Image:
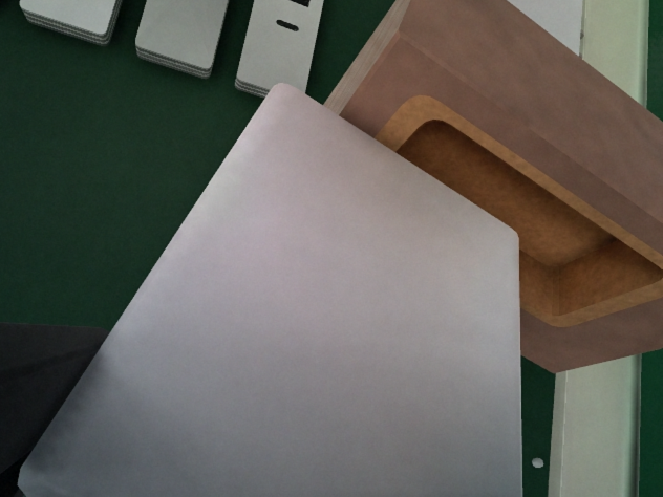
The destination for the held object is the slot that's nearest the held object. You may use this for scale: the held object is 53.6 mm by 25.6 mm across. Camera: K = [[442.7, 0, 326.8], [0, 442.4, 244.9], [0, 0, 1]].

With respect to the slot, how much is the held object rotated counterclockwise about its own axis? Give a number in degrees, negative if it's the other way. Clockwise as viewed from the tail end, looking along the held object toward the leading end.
-1
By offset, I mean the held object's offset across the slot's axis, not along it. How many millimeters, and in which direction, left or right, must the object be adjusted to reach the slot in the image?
26 mm, right
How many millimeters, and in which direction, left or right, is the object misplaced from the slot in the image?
26 mm, left
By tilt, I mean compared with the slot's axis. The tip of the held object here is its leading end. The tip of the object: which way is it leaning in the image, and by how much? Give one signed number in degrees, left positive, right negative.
3°
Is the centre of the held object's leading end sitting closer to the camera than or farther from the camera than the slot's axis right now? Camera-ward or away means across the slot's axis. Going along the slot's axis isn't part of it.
Closer
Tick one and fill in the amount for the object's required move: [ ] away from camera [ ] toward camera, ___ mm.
Away from camera, 4 mm
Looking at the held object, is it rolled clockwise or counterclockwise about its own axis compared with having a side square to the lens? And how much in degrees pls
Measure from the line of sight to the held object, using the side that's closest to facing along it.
21° clockwise
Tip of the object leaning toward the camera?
No
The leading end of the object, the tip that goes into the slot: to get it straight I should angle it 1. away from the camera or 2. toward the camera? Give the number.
2
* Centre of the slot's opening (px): (503, 235)
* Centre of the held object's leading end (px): (371, 201)
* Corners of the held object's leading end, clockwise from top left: (277, 74), (526, 236), (437, 290), (230, 169)
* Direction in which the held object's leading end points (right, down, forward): [0.26, -0.73, 0.63]
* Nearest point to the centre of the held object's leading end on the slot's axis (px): (502, 240)
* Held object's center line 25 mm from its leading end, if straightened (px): (334, 309)
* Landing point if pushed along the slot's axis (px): (373, 197)
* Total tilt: 4°
